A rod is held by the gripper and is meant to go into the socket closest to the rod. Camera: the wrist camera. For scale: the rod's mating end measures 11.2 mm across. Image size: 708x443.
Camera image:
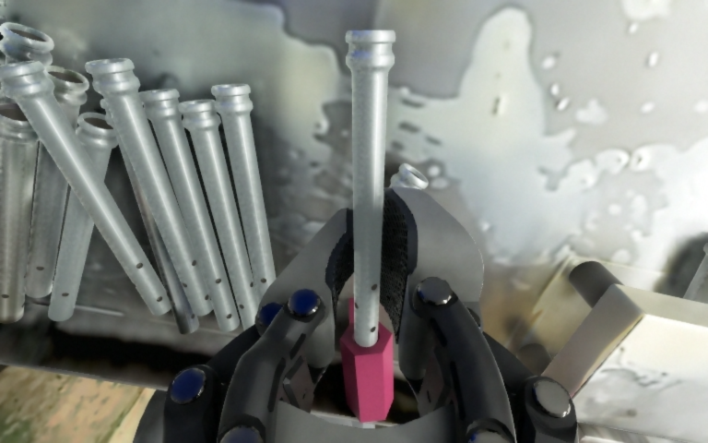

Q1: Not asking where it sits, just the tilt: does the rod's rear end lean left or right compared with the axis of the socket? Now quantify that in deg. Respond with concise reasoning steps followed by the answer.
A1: Leading end at (366, 338)
50 mm back along its center line: (367, 251)
If it were straight, that would be at (360, 248)
The difference has a component of 7.0 px right
At about 2.45 px/mm, that's 7.0 / 2.45 = 2.9 mm
Its rear end leans asin(2.9 / 50) = 3° that way, so its leading end points left
Answer: Right, 3°

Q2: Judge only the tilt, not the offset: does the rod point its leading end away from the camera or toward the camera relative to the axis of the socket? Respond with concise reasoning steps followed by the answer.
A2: Leading end at (366, 338)
50 mm back along its center line: (367, 251)
If it were straight, that would be at (360, 248)
The difference has a component of 2.5 px toward the camera
At about 1.3 px/mm, that's 2.5 / 1.3 = 1.9 mm
Its rear end leans asin(1.9 / 50) = 2° that way, so its leading end points away from the camera
Answer: Away

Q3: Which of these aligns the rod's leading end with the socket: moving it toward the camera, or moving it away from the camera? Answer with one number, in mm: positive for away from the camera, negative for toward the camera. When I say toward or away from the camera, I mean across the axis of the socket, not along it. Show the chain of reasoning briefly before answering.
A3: Leading end at (366, 338), socket at (366, 336)
Gap along the axis ≈ 0.7 mm
Pushed straight in, it lands at (366, 339)
Its miss has a component of 3.1 px toward the camera
Scale that way ≈ 1.59 px/mm
Offset = 3.1 / 1.59 = 1.9 mm
Answer: 1.9

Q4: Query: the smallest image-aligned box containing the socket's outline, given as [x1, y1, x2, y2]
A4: [352, 326, 379, 346]

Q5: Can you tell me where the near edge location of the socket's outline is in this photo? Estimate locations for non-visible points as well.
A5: (366, 346)

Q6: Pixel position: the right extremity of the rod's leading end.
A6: (377, 338)

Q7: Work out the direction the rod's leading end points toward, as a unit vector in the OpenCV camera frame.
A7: [0.01, 0.87, 0.49]

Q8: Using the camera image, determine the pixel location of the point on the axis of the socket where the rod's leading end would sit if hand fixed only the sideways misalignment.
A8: (366, 335)
